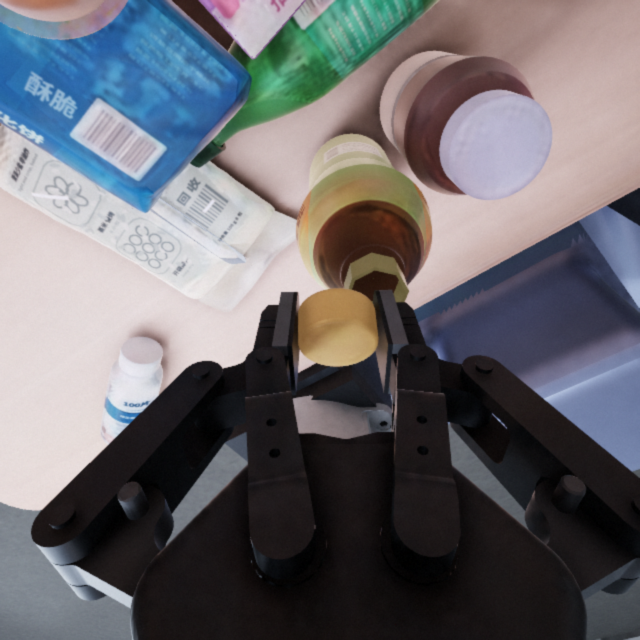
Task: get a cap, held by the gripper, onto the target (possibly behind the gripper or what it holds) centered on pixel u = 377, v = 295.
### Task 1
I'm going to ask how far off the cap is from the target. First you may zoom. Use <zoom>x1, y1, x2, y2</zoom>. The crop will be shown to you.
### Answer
<zoom>260, 140, 490, 370</zoom>
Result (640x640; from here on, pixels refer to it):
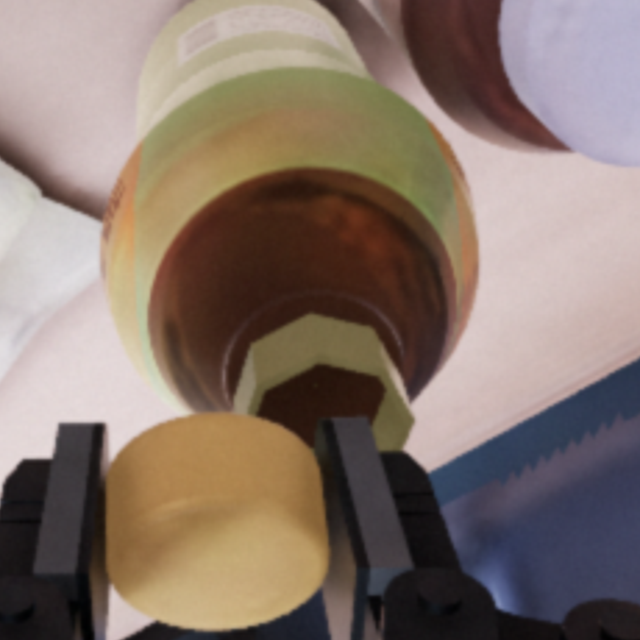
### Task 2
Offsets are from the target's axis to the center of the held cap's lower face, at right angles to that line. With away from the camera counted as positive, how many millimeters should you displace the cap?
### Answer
-2.7 mm
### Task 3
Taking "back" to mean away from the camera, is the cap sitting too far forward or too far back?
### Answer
too far back
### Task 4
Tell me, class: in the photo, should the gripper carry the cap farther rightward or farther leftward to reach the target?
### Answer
It should carry it farther rightward.
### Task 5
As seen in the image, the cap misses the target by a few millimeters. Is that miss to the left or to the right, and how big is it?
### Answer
To the left, 17.0 mm
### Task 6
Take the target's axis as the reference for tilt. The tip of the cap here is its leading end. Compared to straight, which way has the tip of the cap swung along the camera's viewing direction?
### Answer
Toward the camera
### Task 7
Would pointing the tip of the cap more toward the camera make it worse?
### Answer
Yes
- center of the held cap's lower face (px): (212, 481)
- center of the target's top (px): (325, 432)
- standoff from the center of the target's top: 5.1 mm
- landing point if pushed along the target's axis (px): (211, 462)
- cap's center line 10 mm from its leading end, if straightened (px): (214, 522)
